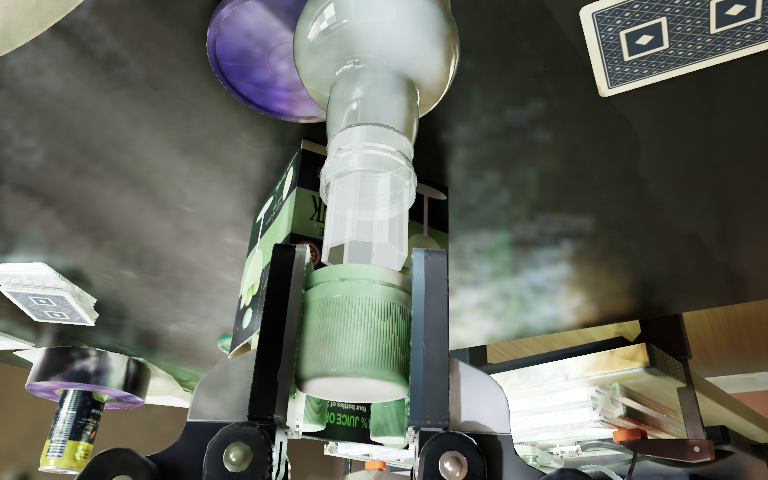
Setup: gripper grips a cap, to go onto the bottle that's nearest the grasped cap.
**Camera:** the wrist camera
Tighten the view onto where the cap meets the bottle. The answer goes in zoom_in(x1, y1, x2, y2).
zoom_in(180, 160, 470, 450)
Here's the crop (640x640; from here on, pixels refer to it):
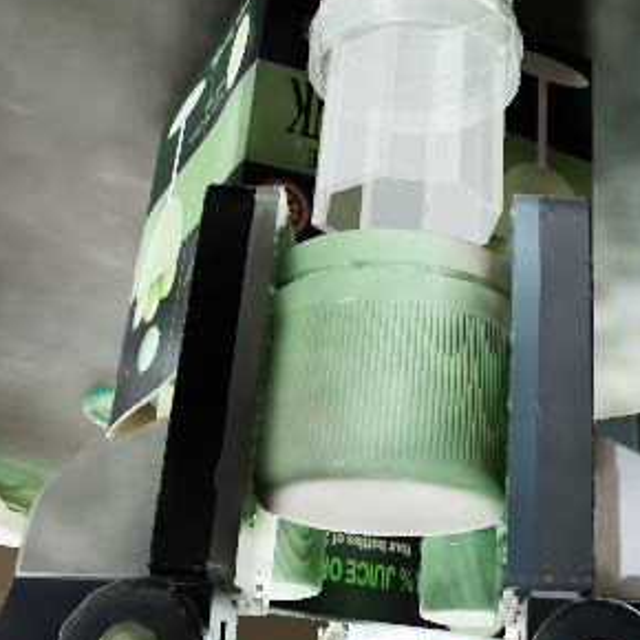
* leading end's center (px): [397, 281]
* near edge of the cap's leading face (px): [400, 227]
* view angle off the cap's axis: 66 degrees
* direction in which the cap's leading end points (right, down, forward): [0.04, -0.88, 0.48]
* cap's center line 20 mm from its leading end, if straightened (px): [384, 477]
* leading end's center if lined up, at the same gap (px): [400, 289]
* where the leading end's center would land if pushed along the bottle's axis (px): [401, 209]
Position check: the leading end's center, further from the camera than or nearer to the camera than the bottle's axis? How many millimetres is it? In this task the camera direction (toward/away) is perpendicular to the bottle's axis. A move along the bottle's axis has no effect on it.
nearer, 2 mm
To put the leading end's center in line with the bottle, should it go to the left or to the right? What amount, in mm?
0 mm
